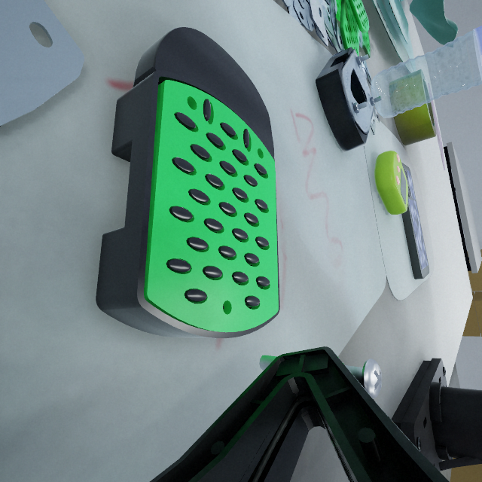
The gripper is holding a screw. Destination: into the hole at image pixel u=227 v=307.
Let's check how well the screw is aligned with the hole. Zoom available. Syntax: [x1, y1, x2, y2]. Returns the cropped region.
[130, 250, 340, 460]
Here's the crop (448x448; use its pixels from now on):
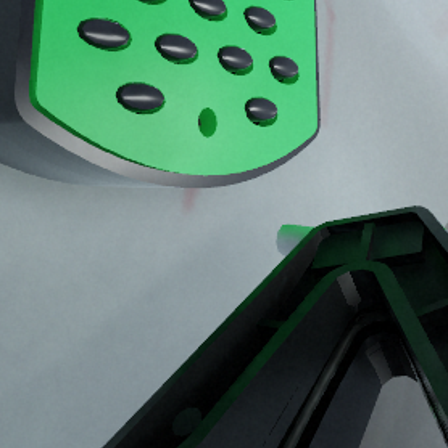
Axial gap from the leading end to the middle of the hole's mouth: 14.3 mm
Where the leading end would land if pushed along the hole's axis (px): (200, 233)
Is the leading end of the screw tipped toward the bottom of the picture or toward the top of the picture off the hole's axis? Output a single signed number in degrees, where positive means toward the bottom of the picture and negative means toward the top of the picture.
-3
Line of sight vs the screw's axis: 51 degrees
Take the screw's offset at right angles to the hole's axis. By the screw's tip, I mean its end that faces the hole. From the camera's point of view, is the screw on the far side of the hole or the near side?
The near side
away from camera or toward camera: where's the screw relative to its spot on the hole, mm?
toward camera, 1.2 mm
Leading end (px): (285, 239)
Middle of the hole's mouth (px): (207, 122)
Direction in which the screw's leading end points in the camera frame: [-0.73, 0.13, 0.67]
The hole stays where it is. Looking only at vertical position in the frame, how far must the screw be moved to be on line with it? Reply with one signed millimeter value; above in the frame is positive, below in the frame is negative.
+15.4 mm
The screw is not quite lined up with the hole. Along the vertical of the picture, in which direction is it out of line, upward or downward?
Downward
